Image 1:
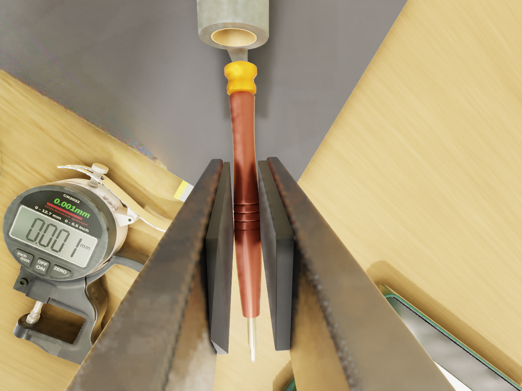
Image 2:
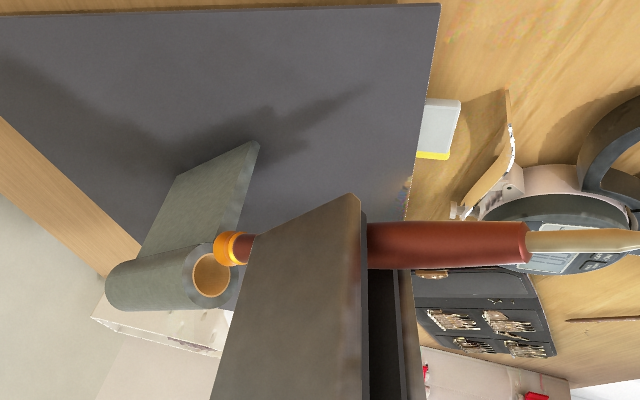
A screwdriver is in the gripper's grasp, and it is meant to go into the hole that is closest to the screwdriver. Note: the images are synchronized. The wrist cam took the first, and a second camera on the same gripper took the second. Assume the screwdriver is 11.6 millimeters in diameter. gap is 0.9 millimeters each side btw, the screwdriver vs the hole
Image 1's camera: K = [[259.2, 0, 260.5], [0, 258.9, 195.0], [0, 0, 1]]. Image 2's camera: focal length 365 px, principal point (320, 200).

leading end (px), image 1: (240, 67)
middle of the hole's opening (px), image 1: (234, 38)
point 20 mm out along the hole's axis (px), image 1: (235, 103)
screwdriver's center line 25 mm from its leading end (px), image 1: (243, 138)
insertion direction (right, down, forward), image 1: [0.00, -0.98, -0.19]
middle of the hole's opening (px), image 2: (212, 274)
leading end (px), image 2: (227, 248)
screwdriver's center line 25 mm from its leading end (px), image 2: (273, 247)
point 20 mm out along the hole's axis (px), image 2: (250, 269)
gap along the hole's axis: 6 mm
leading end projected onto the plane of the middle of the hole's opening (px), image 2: (216, 250)
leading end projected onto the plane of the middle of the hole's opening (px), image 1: (240, 47)
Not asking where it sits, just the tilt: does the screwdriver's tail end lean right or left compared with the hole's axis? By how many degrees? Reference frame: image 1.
right, 1°
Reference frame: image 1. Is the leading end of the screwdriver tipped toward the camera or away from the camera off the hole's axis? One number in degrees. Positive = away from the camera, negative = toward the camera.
8
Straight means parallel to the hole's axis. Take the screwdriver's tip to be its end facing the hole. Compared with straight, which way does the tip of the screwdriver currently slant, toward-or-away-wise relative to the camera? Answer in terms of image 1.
Away from the camera
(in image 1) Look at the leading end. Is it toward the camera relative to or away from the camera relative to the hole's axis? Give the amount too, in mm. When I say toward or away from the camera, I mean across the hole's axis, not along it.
away, 8 mm
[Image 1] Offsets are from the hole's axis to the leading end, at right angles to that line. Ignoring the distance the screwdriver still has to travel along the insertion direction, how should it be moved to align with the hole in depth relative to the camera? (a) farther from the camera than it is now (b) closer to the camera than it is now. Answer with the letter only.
b
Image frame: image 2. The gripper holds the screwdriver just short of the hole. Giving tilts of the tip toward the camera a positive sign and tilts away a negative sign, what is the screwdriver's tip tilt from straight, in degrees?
-6°
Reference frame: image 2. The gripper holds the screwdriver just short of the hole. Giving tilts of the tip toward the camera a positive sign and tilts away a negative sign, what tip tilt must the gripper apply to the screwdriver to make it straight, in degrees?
+6°
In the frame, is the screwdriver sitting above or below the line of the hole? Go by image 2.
Above
